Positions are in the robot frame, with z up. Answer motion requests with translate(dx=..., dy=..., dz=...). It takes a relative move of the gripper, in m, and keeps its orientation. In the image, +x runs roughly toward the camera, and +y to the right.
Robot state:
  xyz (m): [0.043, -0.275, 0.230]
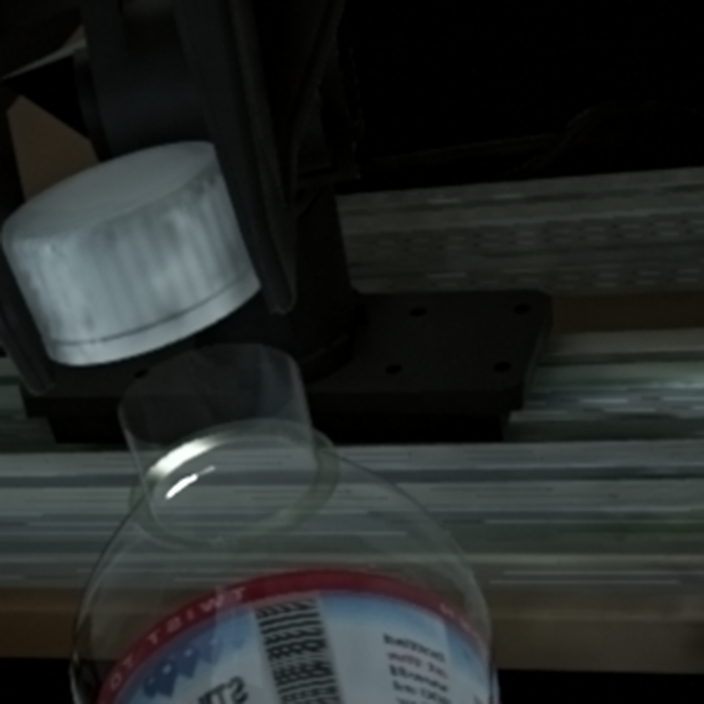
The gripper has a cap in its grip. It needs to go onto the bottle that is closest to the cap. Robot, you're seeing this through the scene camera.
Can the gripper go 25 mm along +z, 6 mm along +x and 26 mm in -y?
translate(dx=0.006, dy=-0.026, dz=0.025)
